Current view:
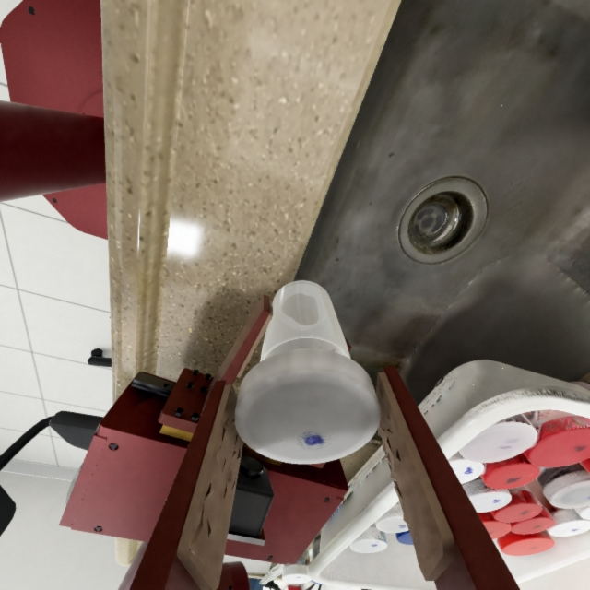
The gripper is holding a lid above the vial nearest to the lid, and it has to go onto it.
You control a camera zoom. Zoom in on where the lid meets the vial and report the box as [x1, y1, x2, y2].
[240, 200, 530, 490]
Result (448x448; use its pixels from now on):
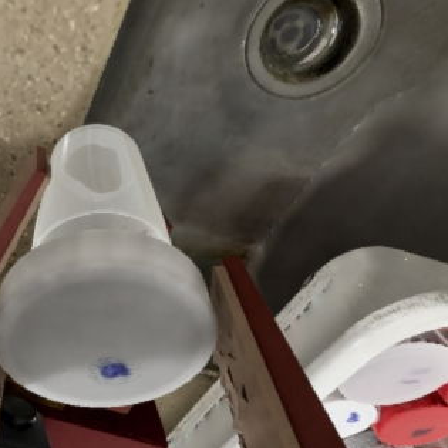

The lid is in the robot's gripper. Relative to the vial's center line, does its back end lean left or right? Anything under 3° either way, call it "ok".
ok

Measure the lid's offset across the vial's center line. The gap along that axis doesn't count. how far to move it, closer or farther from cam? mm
farther, 11.5 mm

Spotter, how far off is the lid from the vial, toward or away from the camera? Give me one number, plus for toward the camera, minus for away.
+11.5 mm

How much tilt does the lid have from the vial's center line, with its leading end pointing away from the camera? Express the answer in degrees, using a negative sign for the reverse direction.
1

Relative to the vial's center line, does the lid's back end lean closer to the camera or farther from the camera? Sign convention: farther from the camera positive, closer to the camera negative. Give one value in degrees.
-1
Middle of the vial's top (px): (102, 268)
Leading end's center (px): (102, 307)
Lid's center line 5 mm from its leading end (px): (103, 328)
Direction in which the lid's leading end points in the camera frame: [-0.01, -0.48, 0.88]
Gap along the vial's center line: 2.13 cm
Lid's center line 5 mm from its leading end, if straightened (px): (103, 328)
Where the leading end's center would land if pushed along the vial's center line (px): (98, 236)
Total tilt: 1°
